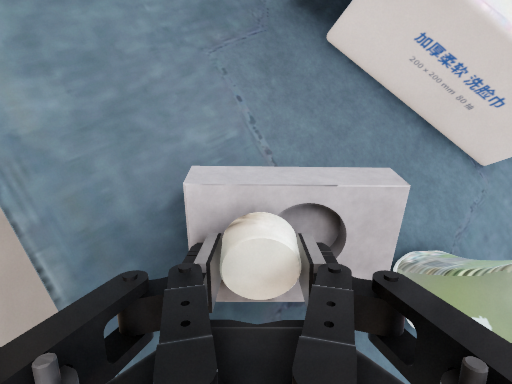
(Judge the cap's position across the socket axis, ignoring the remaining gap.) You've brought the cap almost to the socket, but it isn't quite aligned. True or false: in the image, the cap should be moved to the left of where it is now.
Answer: False
